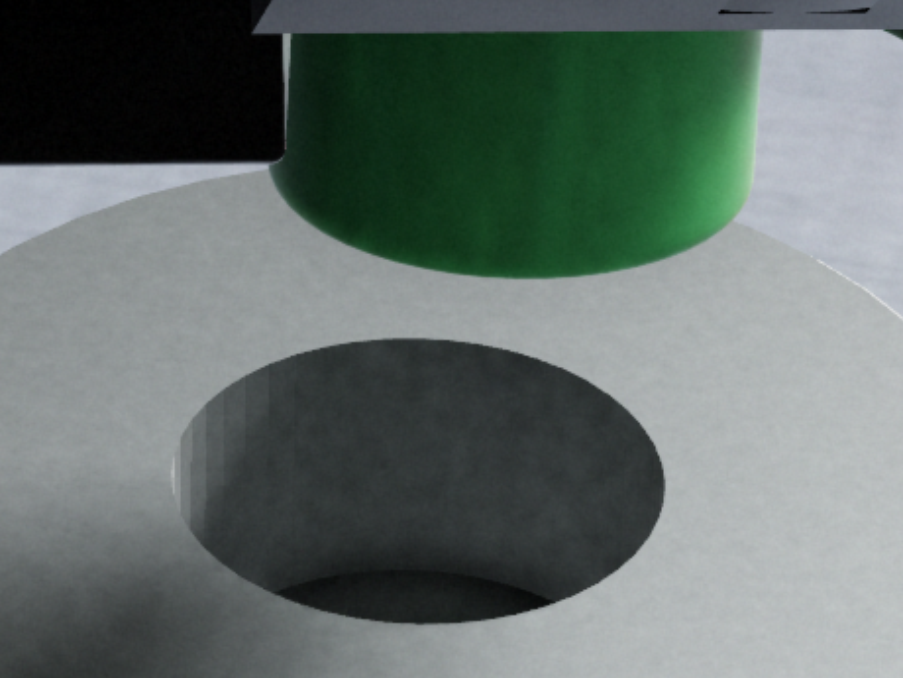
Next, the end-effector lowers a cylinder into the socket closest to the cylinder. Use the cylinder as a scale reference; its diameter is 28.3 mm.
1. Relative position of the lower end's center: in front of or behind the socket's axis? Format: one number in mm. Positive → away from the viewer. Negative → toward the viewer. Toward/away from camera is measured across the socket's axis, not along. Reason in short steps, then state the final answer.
Lower end at (508, 184), socket at (417, 477)
Gap along the axis ≈ 20.2 mm
Pushed straight in, it lands at (497, 466)
Its miss has a component of 13.5 px away from the viewer
Scale that way ≈ 9.65 px/mm
Offset = 13.5 / 9.65 = 1.4 mm
=> +1.4
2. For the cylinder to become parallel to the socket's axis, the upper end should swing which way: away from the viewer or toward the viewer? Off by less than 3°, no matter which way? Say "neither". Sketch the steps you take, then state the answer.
If it were straight, the cylinder would be seen about 57° from end-on
It's seen about 66° from end-on
Its upper end leans 66 - 57 = 9° away from the viewer, so its lower end points toward the viewer
=> Toward
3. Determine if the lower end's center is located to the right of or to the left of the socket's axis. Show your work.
Lower end at (508, 184), socket at (417, 477)
Gap along the axis ≈ 20.2 mm
Pushed straight in, it lands at (497, 466)
Its miss has a component of 79.1 px to the right
Scale that way ≈ 16.71 px/mm
Offset = 79.1 / 16.71 = 4.7 mm
=> Right
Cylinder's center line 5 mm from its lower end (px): (512, 106)
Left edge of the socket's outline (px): (171, 468)
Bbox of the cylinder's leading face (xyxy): [265, 87, 752, 288]
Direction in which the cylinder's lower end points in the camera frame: [-0.01, 0.89, 0.45]
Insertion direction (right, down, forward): [0.01, 0.81, 0.58]
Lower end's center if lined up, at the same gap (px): (427, 195)
